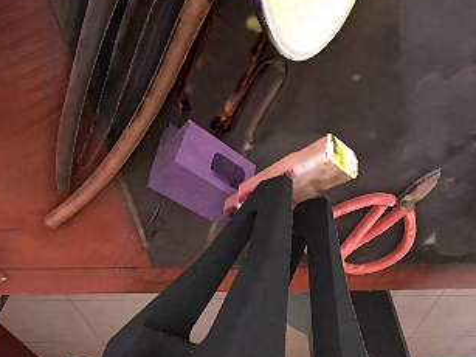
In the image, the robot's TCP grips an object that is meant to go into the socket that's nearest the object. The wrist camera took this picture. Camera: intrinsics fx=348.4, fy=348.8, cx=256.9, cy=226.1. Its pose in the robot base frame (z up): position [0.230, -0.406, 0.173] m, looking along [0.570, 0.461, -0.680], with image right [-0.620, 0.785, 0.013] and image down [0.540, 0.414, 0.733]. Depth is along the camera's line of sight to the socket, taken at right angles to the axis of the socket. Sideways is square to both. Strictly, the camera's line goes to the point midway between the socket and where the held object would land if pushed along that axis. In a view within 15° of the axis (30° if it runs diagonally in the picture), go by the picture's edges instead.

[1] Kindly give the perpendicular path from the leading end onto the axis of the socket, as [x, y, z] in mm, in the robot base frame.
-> [-5.5, -6.9, -17.8]

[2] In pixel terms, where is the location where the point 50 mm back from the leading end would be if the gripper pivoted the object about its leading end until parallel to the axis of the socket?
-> (321, 163)

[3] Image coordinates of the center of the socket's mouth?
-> (228, 171)

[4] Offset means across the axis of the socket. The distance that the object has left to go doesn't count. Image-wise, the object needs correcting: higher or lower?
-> Higher

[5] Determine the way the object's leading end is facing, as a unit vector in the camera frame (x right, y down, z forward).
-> [-0.63, 0.27, 0.73]

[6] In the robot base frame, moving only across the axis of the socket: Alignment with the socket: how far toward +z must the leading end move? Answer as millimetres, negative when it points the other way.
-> -17.8

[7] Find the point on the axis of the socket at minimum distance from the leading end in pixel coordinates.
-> (230, 170)

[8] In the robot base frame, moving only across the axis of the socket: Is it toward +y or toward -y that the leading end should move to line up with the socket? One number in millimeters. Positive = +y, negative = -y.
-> -6.9

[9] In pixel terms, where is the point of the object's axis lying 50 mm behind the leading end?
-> (320, 165)

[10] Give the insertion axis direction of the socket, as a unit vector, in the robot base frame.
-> [0.96, -0.05, -0.28]

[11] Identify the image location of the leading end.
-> (234, 211)

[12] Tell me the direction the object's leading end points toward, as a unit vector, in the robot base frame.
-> [0.95, -0.05, -0.30]

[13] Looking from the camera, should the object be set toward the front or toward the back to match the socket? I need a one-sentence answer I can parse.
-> It should be set toward the back.

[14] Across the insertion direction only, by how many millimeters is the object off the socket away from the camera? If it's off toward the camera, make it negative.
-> -11.3 mm
